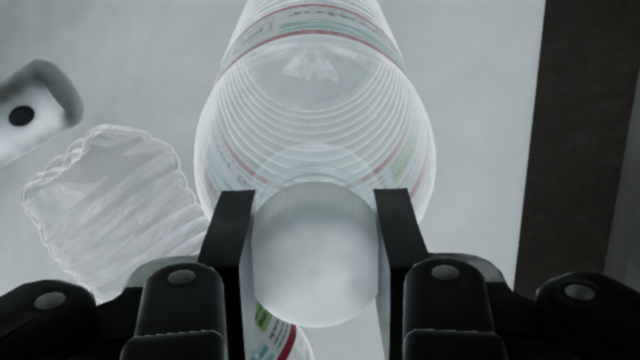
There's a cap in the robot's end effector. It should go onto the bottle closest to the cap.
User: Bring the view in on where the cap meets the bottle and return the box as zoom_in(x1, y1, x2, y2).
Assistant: zoom_in(190, 110, 440, 360)
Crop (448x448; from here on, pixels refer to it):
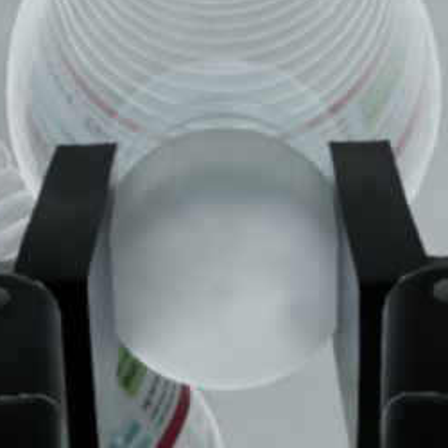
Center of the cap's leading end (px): (225, 239)
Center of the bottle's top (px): (224, 210)
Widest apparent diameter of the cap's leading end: 240 px
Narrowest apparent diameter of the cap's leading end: 214 px
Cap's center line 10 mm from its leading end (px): (224, 281)
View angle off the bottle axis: 27.8°
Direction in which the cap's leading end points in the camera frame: [0.00, -0.37, 0.93]
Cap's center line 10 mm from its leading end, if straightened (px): (226, 284)
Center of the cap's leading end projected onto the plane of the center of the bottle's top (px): (224, 212)
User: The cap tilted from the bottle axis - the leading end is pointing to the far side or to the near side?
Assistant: Far side
